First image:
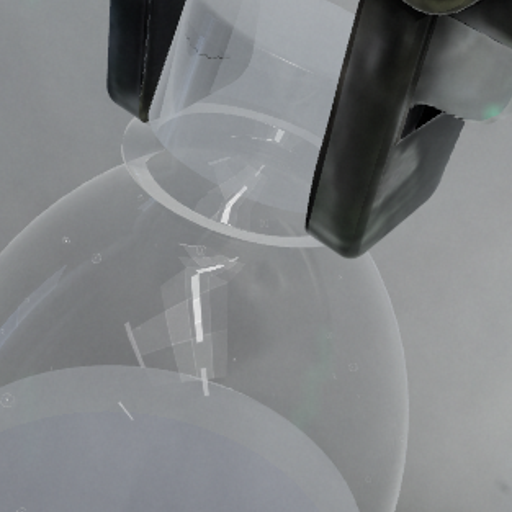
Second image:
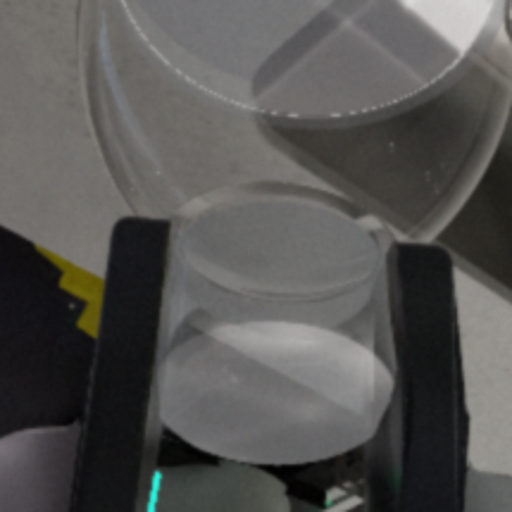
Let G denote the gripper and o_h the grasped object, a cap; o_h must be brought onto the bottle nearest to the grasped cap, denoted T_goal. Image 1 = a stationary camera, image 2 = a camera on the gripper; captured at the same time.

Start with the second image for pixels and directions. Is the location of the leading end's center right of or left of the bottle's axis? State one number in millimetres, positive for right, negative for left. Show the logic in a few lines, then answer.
Leading end at (276, 284), bottle at (276, 278)
Gap along the axis ≈ 1.6 mm
Pushed straight on, it lands at (277, 274)
Its miss has a component of 0.8 px right
Scale that way ≈ 7.69 px/mm
Offset = 0.8 / 7.69 = 0.1 mm
Answer: 0.1
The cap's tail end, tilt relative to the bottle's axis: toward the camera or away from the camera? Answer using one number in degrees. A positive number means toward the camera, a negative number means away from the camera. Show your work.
Leading end at (276, 284)
10 mm back along its center line: (275, 346)
If it were straight, that would be at (270, 349)
The difference has a component of 3.7 px toward the camera
At about 4.57 px/mm, that's 3.7 / 4.57 = 0.8 mm
Its tail end leans asin(0.8 / 10) = 5° that way, so its leading end points away from the camera
Answer: 5
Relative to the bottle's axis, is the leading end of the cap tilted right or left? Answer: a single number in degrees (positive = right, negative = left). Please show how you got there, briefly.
Leading end at (276, 284)
10 mm back along its center line: (275, 346)
If it were straight, that would be at (270, 349)
The difference has a component of 4.2 px right
At about 8.19 px/mm, that's 4.2 / 8.19 = 0.5 mm
Its tail end leans asin(0.5 / 10) = 3° that way, so its leading end points left
Answer: -3
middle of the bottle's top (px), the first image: (254, 162)
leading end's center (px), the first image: (261, 150)
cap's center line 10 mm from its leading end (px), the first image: (288, 82)
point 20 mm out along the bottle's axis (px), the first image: (296, 19)
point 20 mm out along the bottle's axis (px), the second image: (263, 413)
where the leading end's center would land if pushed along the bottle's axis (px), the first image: (258, 161)
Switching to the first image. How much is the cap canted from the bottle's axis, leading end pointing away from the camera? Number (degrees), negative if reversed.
-3
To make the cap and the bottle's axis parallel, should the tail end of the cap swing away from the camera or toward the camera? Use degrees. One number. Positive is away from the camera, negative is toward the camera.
-3
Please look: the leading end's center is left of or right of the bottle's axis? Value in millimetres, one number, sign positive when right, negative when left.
0.4
